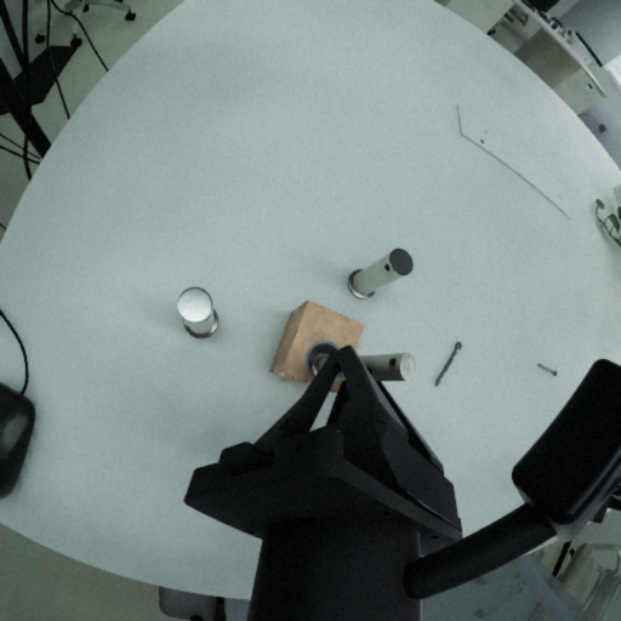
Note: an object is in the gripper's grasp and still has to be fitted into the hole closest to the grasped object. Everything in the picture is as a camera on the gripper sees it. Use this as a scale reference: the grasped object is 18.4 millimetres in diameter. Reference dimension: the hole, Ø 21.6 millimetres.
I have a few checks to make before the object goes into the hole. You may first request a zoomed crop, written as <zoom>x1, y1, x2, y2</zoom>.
<zoom>280, 290, 430, 440</zoom>
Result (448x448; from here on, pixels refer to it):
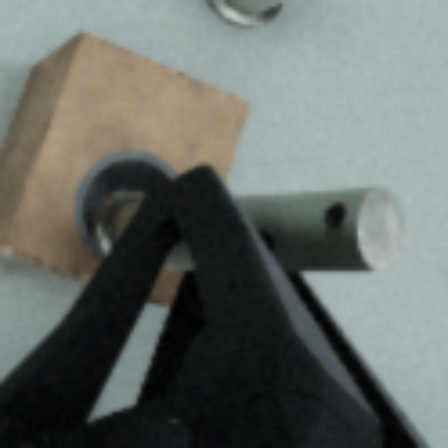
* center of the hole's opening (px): (132, 210)
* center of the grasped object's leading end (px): (126, 234)
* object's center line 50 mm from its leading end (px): (319, 231)
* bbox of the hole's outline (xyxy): [83, 159, 180, 261]
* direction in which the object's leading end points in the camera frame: [-0.61, 0.15, 0.78]
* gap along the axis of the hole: 3.5 mm
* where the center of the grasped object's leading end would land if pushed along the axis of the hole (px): (120, 234)
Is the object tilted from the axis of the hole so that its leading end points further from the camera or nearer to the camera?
nearer
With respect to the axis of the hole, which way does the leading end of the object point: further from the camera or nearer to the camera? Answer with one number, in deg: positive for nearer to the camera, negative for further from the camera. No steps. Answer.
+21
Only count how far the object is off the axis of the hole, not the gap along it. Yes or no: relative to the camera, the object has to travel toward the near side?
No
